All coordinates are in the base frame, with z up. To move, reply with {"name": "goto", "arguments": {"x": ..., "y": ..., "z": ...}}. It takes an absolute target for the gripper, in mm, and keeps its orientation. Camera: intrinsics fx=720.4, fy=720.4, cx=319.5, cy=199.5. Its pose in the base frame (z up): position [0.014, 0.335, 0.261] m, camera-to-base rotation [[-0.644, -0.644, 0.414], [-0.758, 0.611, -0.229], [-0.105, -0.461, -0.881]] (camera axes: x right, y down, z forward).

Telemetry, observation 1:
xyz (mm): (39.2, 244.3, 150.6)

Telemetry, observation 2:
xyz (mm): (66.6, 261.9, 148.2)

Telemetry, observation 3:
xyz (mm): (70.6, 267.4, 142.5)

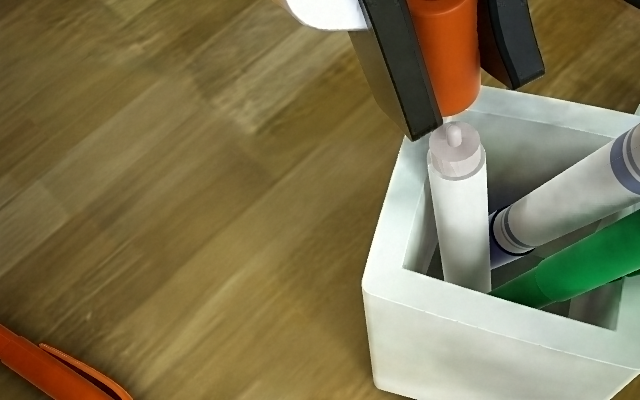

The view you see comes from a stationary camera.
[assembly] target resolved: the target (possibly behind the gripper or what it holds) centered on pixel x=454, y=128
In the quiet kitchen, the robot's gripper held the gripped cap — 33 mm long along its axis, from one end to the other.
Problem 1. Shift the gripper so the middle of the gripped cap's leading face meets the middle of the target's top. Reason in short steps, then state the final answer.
Now at (70.6, 267.4, 142.5)
Move by (-2.7, -1.9, -15.6)
x: 70.6 - 2.7 = 67.9
y: 267.4 - 1.9 = 265.5
z: 142.5 - 15.6 = 126.9
So: {"name": "goto", "arguments": {"x": 67.9, "y": 265.5, "z": 126.9}}
